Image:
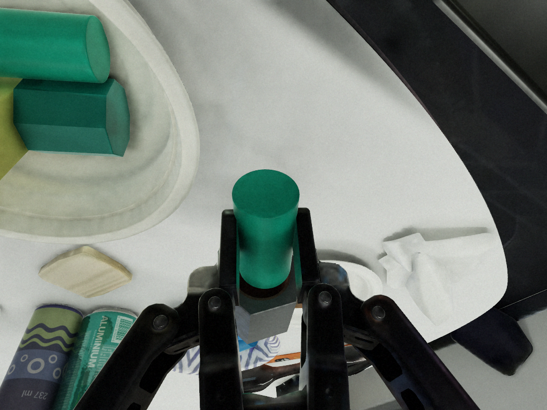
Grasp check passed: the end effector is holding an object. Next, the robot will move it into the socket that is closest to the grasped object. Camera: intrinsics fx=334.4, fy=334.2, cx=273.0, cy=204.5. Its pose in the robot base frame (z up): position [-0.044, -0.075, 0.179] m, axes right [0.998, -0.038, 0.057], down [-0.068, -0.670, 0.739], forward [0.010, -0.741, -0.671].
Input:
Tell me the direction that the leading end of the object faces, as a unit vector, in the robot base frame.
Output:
[-0.06, -1.00, -0.03]

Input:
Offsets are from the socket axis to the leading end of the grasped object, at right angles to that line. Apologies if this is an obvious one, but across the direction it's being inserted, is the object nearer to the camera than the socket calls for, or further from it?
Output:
further

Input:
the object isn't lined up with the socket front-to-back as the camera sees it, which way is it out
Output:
back, away from the camera

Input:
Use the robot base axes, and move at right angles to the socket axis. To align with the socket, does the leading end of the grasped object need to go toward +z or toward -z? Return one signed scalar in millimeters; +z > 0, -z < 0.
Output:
2

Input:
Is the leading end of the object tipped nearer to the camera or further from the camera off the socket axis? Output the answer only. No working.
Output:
Further

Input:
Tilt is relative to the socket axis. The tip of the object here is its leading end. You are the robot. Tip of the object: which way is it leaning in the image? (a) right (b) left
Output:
a

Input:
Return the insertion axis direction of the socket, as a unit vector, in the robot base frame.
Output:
[-0.14, -0.99, 0.00]

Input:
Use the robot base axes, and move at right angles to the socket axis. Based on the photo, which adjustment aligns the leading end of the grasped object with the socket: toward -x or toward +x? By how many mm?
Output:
-x, 2 mm

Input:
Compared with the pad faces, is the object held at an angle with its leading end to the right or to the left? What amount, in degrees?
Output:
0°
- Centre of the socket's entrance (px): (260, 272)
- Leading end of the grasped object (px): (264, 265)
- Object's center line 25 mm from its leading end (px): (265, 239)
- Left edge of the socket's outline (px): (233, 268)
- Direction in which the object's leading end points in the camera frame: [-0.03, 0.65, 0.76]
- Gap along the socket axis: 4 mm
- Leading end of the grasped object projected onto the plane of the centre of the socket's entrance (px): (264, 269)
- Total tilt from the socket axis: 4°
